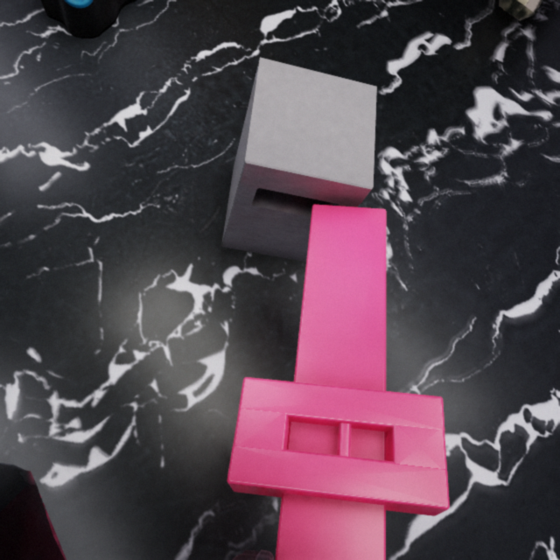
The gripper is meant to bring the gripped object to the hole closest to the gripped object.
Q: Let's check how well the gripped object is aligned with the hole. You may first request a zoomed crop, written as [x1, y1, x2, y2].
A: [230, 130, 560, 460]
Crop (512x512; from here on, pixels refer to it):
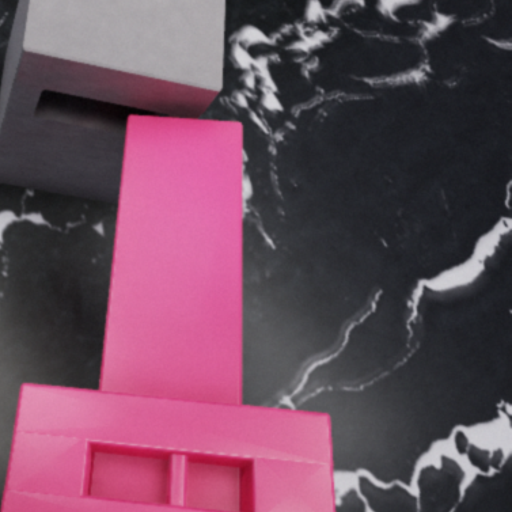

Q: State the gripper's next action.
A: Swing the gripped object's tail end 11° away from the camera, pivoting on its leading end. Turn it 16° clockwise, as seen from its tail end. Move the gripped object 19.0 mm left and 3.4 mm away from the camera. Then push it straight in.

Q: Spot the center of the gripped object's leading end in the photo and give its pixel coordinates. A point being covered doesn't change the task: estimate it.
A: (183, 129)

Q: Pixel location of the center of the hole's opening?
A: (100, 115)

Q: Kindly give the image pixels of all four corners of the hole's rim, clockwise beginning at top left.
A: (42, 88), (170, 114), (152, 139), (32, 116)

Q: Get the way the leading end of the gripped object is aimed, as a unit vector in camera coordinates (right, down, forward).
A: [0.12, -0.84, 0.52]

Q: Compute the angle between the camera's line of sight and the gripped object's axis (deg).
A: 50°

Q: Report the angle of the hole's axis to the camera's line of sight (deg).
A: 61°

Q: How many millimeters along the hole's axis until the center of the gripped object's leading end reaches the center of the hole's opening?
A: 4.0 mm

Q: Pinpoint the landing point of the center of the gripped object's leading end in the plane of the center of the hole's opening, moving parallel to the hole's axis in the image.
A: (184, 113)
